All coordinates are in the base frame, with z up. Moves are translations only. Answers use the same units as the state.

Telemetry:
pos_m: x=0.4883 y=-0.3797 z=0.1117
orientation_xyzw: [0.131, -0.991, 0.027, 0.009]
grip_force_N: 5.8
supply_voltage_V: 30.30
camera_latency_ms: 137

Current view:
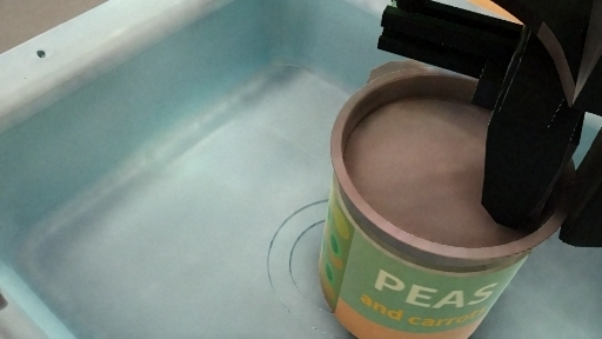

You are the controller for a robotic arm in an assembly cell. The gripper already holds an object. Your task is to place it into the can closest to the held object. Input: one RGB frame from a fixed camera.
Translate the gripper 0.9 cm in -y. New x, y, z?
x=0.4883 y=-0.3887 z=0.1117
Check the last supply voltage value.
30.30 V
